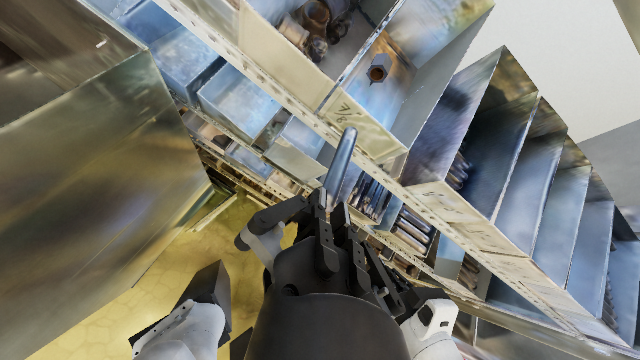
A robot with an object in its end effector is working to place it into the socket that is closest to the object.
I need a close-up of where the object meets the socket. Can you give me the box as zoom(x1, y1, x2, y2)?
zoom(280, 20, 460, 200)
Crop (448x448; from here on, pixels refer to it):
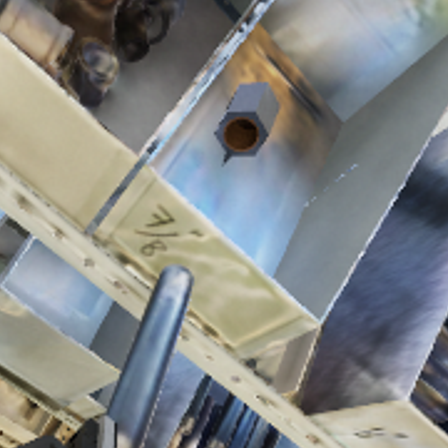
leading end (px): [177, 278]
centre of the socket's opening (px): [241, 134]
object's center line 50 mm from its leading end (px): [154, 342]
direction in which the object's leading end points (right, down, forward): [0.32, -0.80, 0.50]
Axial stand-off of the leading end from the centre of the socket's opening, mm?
Unclear from this far: roughly 120 to 160 mm. A closer look would help.
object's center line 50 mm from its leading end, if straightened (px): [146, 347]
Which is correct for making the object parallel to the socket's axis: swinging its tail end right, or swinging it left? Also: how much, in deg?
left, 3°
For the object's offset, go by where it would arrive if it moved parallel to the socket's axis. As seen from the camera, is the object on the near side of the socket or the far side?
near
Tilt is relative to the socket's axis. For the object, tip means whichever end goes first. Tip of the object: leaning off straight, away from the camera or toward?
Away
